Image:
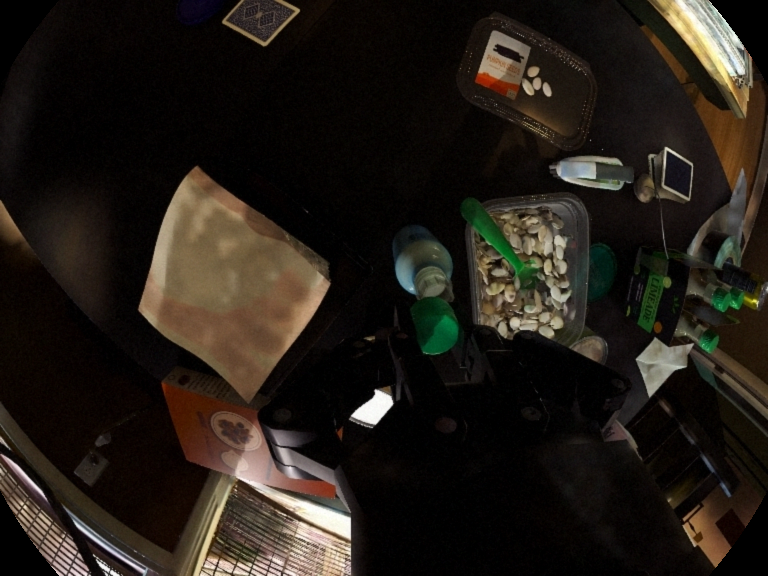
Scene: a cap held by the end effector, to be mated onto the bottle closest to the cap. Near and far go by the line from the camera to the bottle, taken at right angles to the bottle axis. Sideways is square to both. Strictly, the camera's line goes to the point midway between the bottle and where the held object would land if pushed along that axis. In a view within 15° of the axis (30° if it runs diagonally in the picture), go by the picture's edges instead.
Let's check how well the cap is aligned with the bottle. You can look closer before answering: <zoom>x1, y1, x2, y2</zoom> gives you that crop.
<zoom>360, 250, 470, 360</zoom>
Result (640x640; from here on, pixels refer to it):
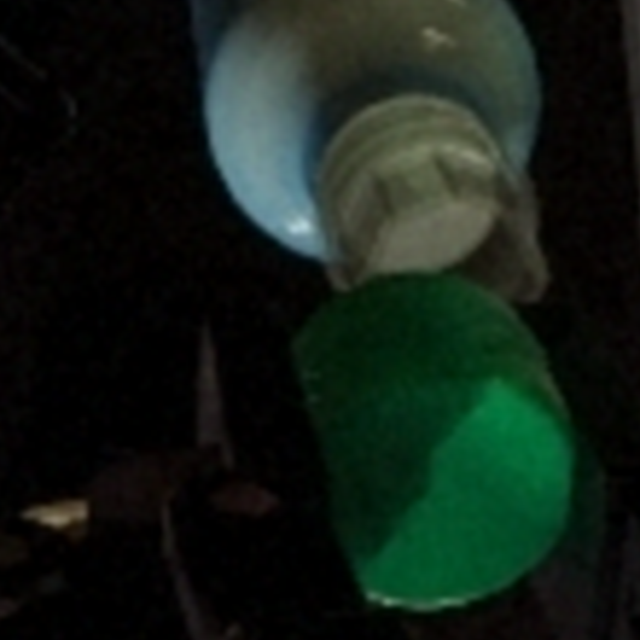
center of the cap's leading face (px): [406, 389]
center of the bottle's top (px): [453, 281]
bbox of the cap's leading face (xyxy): [275, 270, 535, 499]
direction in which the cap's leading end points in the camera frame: [-0.04, -0.41, 0.91]
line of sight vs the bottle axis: 24.0 deg
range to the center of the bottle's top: 18.5 cm
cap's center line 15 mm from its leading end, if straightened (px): [430, 463]
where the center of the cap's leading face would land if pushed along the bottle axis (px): [378, 302]
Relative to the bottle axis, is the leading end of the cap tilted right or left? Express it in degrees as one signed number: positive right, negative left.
-0.2
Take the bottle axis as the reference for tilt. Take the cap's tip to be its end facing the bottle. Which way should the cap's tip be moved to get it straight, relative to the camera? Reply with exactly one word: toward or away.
away
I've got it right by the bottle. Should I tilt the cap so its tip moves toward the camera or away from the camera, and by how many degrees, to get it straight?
Tip away from the camera, 5.2°
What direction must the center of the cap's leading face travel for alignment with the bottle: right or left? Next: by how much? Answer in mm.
right, 8 mm
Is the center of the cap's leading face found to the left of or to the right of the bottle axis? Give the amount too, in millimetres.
left, 8 mm
